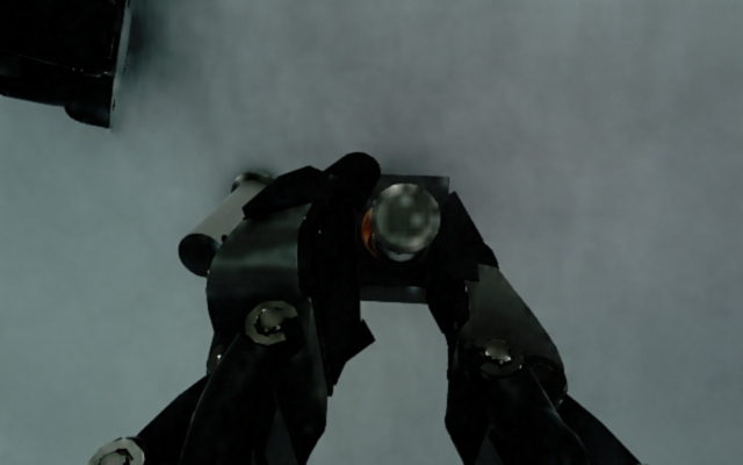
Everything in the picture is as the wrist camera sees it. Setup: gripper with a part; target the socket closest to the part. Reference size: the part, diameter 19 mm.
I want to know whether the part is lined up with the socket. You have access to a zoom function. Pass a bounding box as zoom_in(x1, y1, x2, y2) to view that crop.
zoom_in(280, 70, 540, 330)
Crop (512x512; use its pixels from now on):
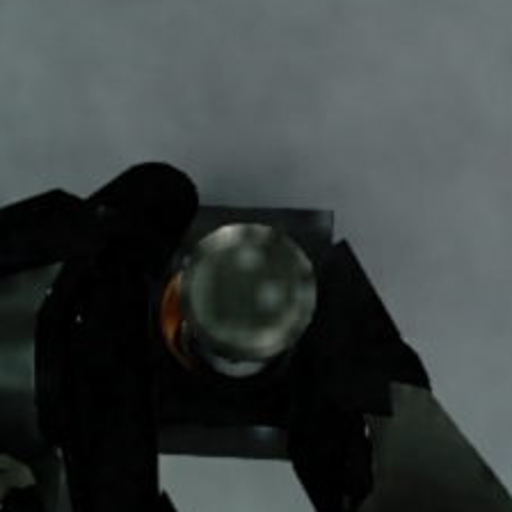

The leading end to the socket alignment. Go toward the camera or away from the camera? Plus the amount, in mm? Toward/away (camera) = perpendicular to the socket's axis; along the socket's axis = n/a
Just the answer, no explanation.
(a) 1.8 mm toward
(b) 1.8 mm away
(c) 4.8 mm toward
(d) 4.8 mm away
d

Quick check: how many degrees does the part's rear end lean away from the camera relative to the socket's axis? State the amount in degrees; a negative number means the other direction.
-11
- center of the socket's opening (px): (227, 314)
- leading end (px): (238, 335)
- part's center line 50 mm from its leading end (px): (243, 305)
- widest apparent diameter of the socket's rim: 125 px
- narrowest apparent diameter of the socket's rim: 119 px
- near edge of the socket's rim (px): (225, 375)
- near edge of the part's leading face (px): (236, 392)
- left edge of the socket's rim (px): (165, 311)
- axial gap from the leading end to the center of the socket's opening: 3.8 mm
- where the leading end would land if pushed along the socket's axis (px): (237, 341)
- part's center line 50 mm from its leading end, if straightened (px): (245, 220)
